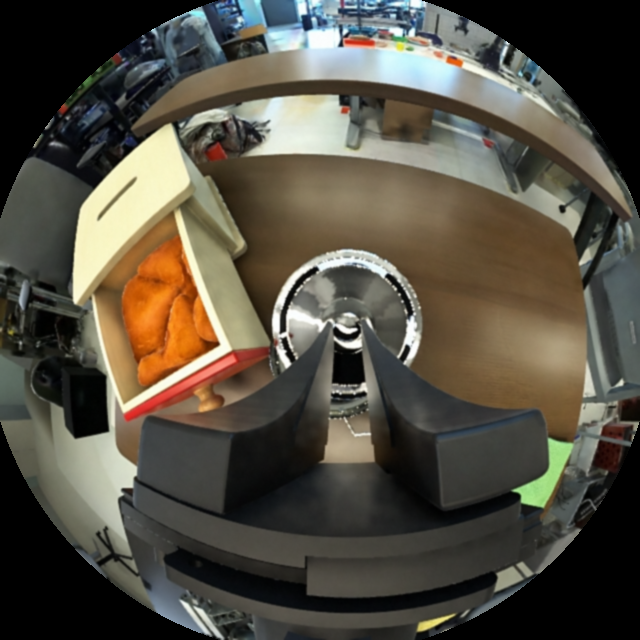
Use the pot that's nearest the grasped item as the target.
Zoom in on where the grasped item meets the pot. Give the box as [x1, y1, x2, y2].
[190, 200, 480, 490]
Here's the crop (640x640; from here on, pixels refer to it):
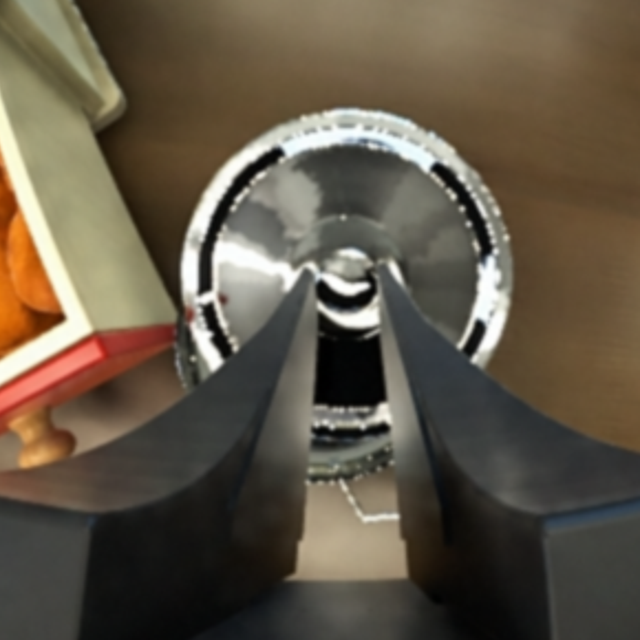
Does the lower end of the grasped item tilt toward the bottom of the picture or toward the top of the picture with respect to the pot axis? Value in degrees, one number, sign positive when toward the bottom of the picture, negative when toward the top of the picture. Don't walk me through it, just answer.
-13
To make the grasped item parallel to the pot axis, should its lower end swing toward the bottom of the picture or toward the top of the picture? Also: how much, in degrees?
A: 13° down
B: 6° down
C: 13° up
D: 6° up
A
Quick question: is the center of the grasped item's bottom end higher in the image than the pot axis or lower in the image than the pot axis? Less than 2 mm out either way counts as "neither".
Higher
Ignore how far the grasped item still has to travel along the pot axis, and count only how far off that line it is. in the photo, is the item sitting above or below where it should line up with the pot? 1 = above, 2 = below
1
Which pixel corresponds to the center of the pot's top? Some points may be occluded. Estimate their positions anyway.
(319, 336)
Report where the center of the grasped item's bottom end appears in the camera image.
(346, 279)
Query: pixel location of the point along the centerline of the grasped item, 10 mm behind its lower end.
(346, 282)
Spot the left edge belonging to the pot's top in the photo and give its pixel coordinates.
(174, 336)
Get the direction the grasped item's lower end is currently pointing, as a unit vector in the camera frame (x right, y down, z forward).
[0.13, -0.05, 0.99]
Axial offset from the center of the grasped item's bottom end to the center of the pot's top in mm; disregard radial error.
Unclear from nearly end-on: roughly 12 to 30 mm. A look from the side would settle it.
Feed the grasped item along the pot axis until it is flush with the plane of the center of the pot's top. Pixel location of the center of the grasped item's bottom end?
(345, 289)
